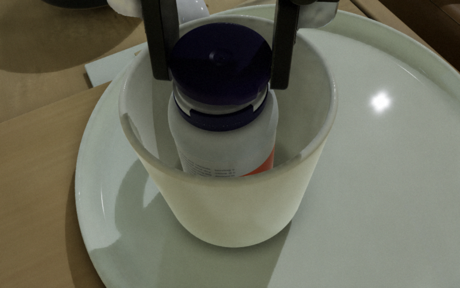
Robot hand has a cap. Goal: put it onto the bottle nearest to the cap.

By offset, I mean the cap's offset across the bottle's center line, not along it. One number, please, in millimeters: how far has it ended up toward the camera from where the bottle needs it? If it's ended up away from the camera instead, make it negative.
+2.1 mm
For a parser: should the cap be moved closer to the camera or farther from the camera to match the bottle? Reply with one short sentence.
It should be moved farther from the camera.
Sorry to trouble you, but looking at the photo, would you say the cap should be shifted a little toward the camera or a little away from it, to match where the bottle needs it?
away
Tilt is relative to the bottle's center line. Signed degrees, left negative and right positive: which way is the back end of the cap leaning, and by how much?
+2°
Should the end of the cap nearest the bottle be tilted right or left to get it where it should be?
right
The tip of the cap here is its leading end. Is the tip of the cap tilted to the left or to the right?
The tip is tilted to the left.
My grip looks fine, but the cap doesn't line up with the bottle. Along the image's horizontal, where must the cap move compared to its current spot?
To the left of it.
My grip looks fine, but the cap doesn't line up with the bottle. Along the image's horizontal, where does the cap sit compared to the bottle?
To the right of it.
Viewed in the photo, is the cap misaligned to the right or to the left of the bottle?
Right
